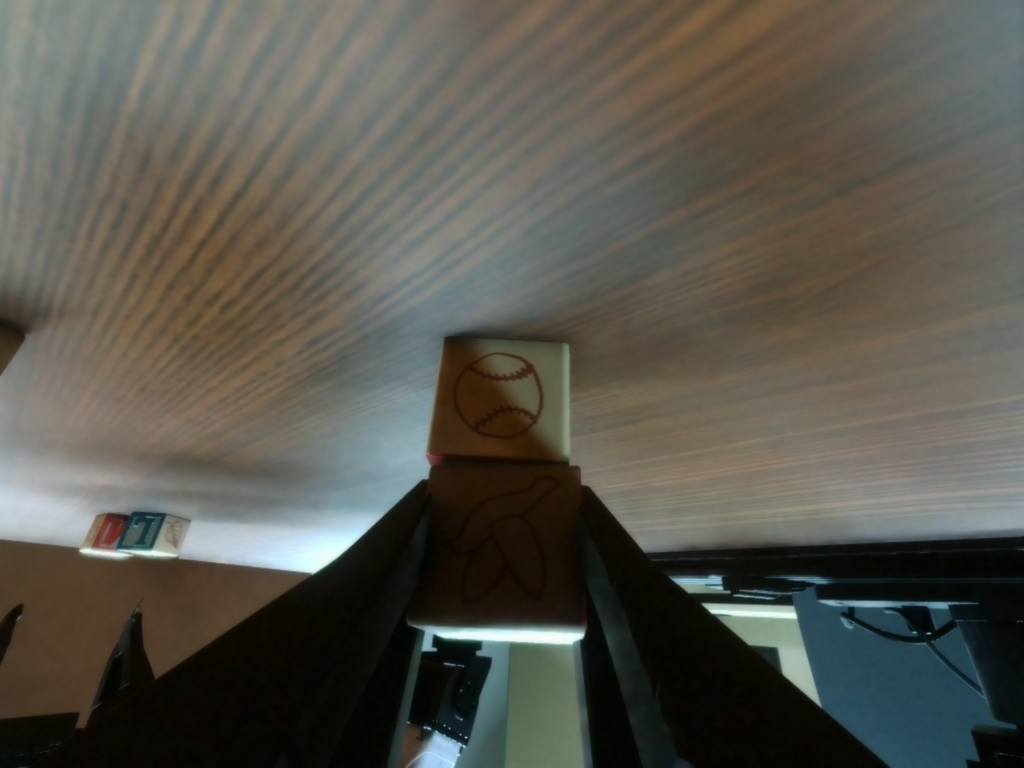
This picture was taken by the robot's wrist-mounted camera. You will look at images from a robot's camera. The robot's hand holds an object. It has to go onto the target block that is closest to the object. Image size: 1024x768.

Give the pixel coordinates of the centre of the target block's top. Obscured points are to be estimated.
(498, 478)
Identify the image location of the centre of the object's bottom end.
(511, 488)
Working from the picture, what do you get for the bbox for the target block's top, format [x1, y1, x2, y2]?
[422, 454, 571, 497]
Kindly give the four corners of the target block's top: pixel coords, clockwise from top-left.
(422, 454), (571, 462), (557, 497), (441, 490)
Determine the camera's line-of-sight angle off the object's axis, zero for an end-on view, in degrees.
70
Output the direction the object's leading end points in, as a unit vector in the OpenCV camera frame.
[0.05, -0.83, 0.55]
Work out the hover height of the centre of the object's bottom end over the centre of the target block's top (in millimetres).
2.1
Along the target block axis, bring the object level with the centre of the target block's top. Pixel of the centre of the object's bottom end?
(511, 479)
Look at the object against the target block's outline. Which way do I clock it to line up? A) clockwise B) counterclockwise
A
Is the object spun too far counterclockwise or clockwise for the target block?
Counterclockwise
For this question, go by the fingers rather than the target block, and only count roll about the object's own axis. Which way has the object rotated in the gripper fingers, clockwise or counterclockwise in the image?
Counterclockwise
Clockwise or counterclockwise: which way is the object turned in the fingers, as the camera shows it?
counterclockwise
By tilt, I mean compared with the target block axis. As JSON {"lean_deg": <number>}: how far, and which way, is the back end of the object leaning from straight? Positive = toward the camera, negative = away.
{"lean_deg": 6}
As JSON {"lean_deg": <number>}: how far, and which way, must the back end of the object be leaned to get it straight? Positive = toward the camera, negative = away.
{"lean_deg": -6}
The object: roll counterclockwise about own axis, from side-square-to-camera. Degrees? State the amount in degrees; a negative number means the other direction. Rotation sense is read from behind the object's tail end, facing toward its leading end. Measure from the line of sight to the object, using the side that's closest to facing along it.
7
